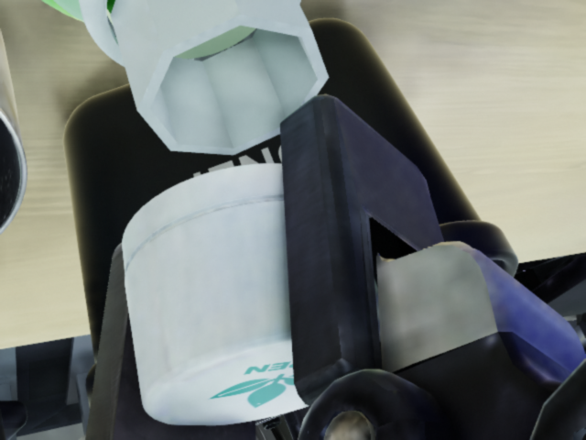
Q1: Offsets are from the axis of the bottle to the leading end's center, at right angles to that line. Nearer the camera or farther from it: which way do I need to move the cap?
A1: Nearer the camera.
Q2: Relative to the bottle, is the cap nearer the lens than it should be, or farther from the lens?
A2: Farther
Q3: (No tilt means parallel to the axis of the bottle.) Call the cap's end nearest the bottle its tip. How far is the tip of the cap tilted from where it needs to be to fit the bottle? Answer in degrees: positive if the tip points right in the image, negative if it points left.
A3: +5°
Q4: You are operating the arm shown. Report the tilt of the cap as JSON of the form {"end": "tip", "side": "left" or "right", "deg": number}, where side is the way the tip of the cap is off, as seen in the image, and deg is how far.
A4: {"end": "tip", "side": "right", "deg": 5}
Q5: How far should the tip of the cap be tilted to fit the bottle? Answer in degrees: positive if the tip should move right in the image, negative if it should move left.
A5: -5°
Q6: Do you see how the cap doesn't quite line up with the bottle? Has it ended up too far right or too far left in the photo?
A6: It's ended up too far left.
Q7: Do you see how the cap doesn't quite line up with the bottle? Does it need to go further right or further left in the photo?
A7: It needs to go further right.
